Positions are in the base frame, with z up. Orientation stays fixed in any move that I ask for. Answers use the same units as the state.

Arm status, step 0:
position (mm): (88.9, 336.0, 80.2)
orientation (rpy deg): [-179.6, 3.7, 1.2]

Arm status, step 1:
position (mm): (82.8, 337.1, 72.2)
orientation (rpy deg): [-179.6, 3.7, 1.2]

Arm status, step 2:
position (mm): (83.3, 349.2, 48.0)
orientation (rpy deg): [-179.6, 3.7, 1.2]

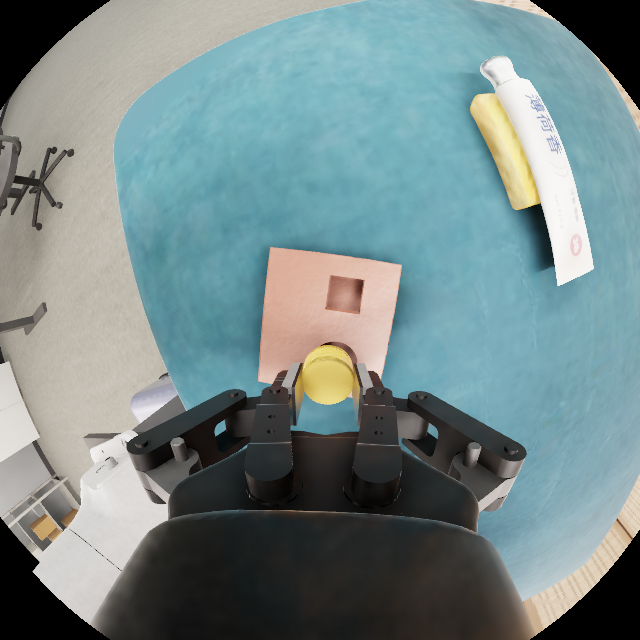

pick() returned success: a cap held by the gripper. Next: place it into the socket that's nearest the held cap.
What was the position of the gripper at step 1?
(82.8, 337.1, 72.2)
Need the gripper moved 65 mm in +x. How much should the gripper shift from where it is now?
(65.0, 0.0, 0.0)
